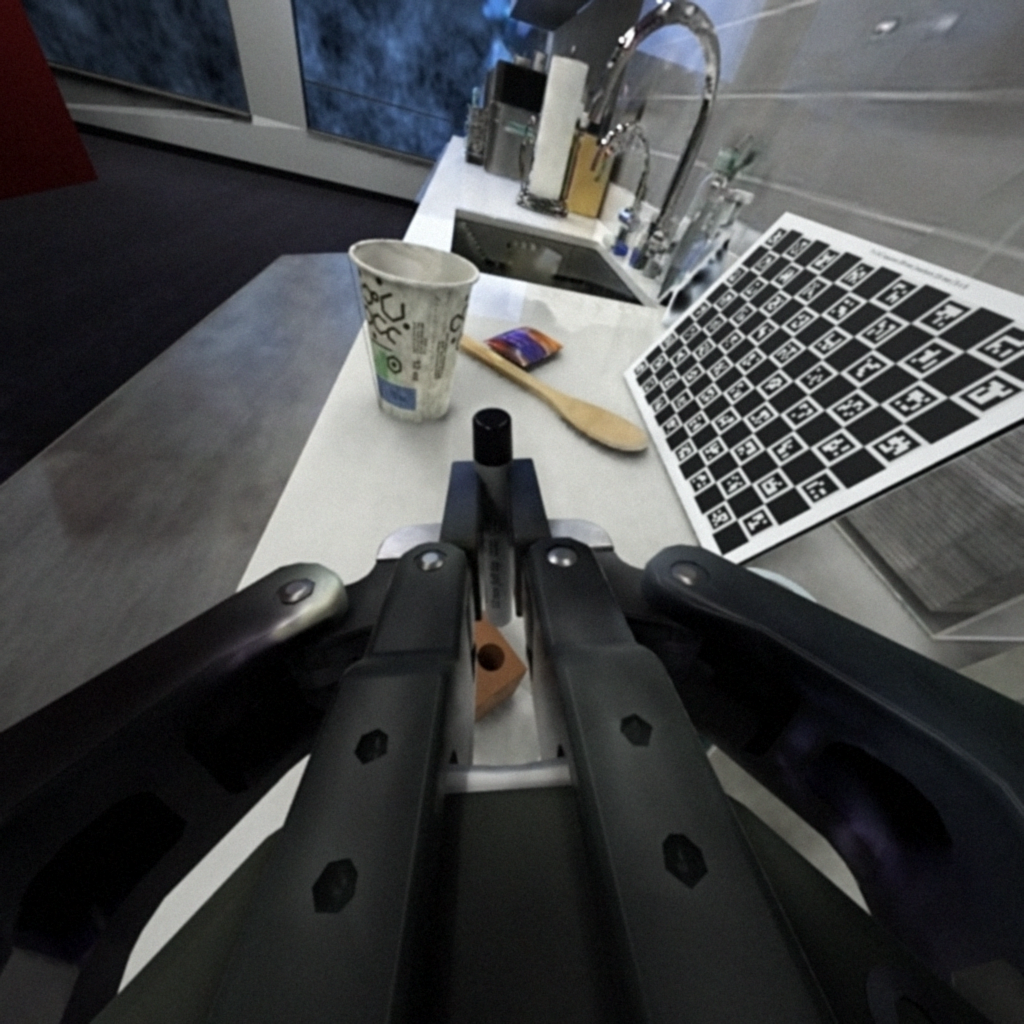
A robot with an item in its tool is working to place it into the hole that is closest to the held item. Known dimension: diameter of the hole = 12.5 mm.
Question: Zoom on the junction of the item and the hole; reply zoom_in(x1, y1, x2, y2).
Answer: zoom_in(400, 530, 580, 710)
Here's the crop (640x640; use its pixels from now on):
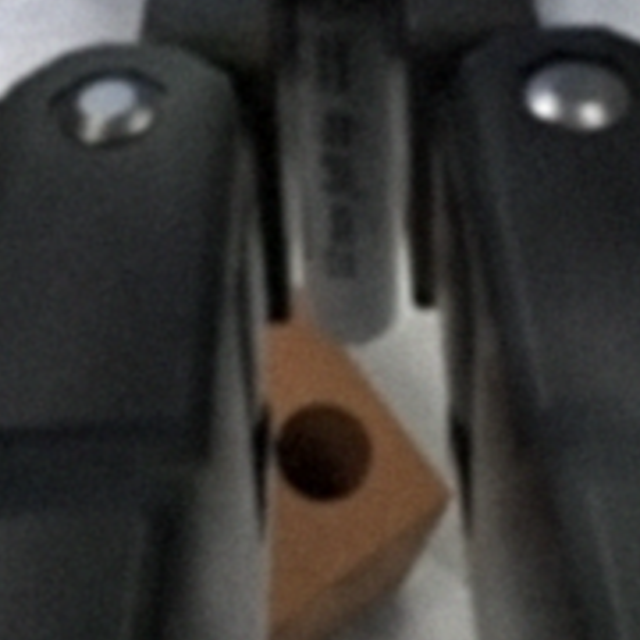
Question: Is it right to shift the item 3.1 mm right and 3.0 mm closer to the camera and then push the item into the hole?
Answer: No. Swing the item's top 10° right and 4° farther from the camera, pivoting on its leading end. Then make that move, and push it straight in.
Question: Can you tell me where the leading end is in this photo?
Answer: (351, 299)
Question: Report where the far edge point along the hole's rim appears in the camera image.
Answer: (340, 406)
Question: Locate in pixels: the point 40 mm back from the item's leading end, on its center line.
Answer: (344, 76)
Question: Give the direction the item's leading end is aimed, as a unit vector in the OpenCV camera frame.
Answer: [-0.01, 0.69, 0.72]
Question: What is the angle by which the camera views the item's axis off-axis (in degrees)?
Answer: 29°
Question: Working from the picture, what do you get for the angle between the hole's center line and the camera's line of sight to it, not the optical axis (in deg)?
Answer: 24°
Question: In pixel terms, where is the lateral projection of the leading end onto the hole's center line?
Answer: (369, 332)
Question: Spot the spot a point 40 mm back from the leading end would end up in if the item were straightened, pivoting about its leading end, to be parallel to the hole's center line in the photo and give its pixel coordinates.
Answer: (429, 80)
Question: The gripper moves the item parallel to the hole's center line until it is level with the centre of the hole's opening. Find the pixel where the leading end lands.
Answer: (309, 420)
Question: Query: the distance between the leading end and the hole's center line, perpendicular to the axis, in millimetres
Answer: 4.3 mm
